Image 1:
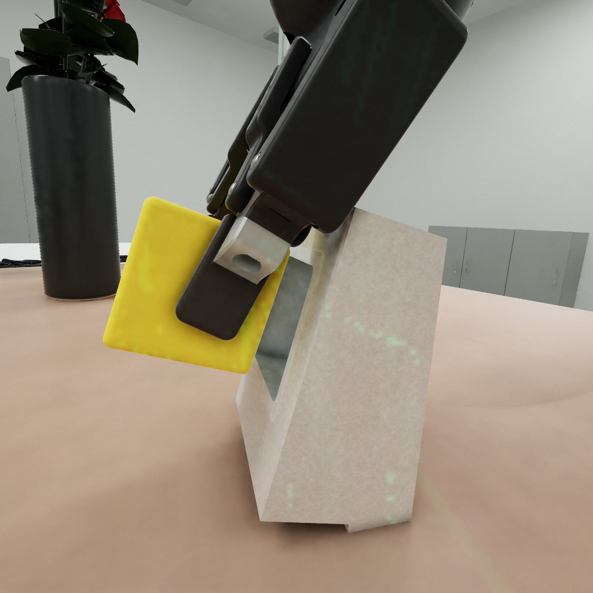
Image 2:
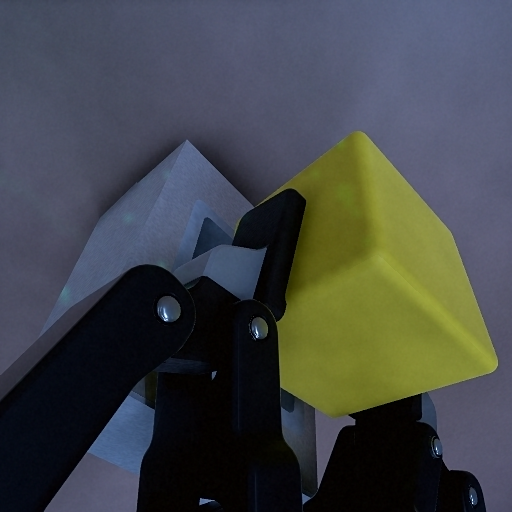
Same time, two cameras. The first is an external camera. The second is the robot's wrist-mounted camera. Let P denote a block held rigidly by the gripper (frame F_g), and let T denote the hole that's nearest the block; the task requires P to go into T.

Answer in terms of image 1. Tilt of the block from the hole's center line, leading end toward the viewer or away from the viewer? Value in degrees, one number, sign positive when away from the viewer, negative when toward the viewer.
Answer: 5.2

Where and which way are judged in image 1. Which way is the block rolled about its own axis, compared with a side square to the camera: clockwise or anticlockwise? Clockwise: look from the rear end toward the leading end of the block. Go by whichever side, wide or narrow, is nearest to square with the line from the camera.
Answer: clockwise

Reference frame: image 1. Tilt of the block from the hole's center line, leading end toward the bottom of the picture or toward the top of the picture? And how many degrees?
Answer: down, 3.0 degrees

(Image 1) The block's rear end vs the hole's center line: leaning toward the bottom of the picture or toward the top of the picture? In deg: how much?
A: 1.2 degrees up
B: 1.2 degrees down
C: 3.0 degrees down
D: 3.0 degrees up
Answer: D

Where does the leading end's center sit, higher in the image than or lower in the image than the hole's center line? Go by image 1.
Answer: higher

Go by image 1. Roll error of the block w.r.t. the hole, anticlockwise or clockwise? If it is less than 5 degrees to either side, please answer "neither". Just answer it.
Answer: neither

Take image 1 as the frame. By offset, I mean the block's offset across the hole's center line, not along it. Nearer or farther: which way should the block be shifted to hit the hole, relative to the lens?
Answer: Nearer
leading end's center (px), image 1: (255, 298)
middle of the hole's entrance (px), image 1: (278, 317)
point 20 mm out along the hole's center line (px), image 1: (232, 307)
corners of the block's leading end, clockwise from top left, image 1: (260, 239), (294, 248), (249, 376), (227, 335)
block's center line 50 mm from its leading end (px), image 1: (131, 262)
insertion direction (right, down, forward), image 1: [0.93, 0.22, 0.30]
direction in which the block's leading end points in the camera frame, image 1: [0.88, 0.27, 0.39]
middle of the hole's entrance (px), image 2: (247, 309)
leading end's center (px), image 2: (280, 315)
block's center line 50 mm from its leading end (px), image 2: (425, 240)
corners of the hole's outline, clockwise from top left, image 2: (205, 214), (295, 296), (294, 416), (170, 329)
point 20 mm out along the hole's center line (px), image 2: (294, 283)
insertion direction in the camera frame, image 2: [-0.75, 0.46, 0.47]
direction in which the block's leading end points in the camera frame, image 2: [-0.69, 0.46, 0.56]
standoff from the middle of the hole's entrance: 10.6 mm
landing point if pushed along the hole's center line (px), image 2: (255, 328)
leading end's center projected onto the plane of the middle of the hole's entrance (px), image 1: (278, 304)
